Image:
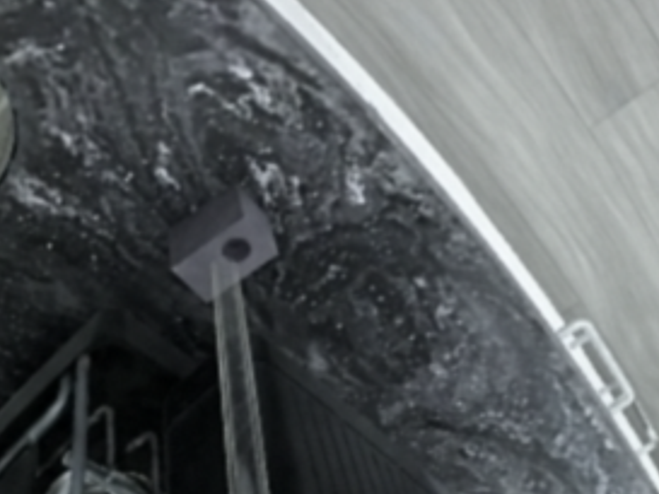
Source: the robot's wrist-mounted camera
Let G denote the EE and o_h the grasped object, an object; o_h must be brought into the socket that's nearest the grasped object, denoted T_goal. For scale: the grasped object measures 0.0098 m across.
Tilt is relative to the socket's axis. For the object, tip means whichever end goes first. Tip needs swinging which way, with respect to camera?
Toward the camera.
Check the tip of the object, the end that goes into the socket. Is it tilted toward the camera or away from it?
Away from it
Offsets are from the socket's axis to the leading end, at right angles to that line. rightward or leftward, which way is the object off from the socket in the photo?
leftward
